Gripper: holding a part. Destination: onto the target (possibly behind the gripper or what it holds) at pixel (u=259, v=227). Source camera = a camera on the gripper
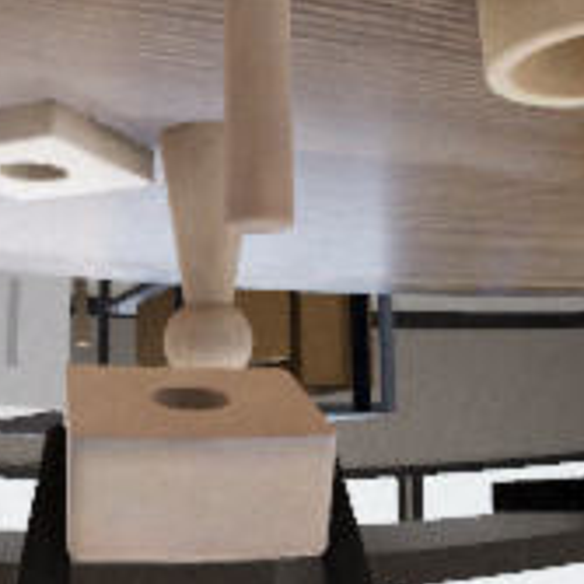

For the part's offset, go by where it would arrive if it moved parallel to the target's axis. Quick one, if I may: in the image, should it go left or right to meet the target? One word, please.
right

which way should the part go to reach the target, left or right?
right

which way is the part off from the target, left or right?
left

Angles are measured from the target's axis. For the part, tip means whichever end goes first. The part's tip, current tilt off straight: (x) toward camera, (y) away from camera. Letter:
x

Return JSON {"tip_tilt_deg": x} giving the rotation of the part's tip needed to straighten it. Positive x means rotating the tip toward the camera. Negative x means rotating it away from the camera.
{"tip_tilt_deg": -21}

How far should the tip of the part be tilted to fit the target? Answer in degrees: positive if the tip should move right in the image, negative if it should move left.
-3°

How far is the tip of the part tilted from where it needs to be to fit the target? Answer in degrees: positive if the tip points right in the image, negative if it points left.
+3°

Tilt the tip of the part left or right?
Left

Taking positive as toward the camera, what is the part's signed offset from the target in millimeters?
-2.9 mm
